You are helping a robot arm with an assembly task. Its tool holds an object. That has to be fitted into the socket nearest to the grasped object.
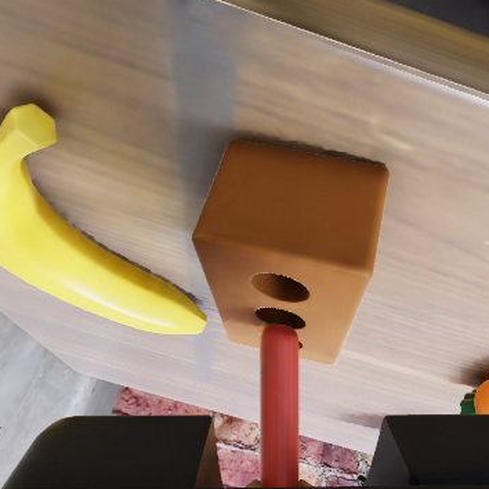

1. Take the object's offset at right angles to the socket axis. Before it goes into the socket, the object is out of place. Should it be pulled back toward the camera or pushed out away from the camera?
Pulled back

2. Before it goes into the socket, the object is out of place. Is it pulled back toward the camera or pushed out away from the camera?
Pushed out

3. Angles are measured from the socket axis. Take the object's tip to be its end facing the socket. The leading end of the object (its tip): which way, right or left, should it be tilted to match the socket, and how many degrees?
Right, 10°

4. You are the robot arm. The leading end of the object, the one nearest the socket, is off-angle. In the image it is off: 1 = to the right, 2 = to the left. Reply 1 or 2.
2

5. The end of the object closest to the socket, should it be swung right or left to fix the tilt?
It should be swung right.

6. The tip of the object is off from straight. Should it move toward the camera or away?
away
